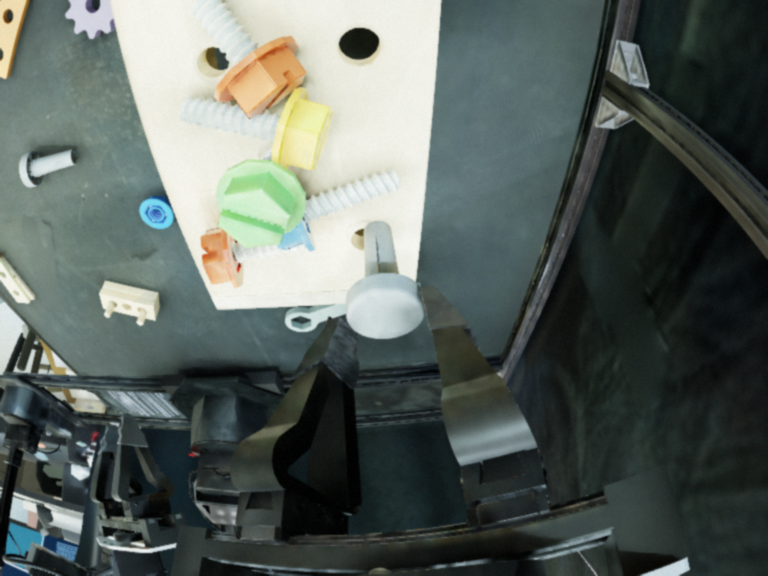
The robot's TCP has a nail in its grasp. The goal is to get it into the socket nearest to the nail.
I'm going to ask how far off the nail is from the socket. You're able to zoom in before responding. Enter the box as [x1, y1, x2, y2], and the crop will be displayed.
[300, 200, 430, 330]
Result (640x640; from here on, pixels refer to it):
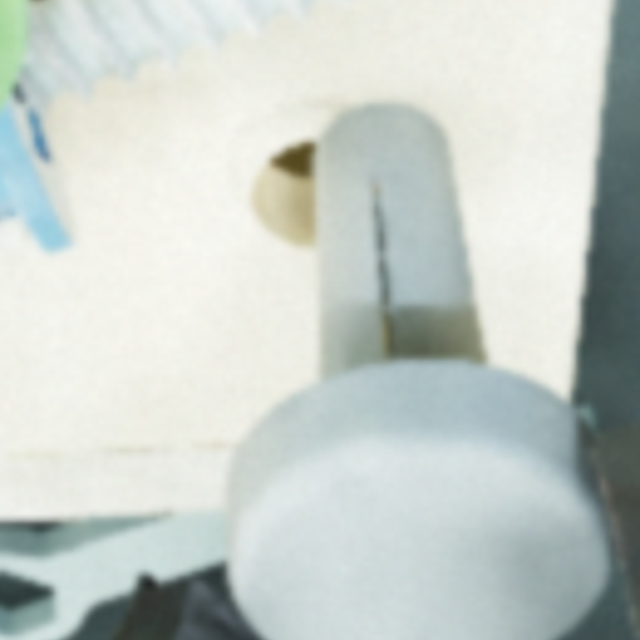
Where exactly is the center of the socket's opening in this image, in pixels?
[325, 195]
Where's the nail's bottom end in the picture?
[382, 153]
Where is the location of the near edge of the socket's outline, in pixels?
[319, 139]
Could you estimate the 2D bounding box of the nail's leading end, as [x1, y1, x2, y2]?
[313, 99, 450, 205]
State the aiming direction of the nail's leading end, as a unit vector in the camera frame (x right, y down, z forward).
[-0.07, -0.74, 0.67]
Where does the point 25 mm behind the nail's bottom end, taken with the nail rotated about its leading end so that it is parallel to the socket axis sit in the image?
[400, 327]
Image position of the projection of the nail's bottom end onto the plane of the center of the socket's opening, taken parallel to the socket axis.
[381, 149]
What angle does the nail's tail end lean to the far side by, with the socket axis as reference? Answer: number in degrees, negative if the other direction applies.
-1
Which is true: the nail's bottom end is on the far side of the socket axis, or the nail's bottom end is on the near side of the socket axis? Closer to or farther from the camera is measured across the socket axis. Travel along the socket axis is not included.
near side
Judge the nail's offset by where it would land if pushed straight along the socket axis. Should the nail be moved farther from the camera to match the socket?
Yes
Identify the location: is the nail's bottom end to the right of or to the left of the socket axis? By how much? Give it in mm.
6.3 mm right
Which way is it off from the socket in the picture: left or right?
Right
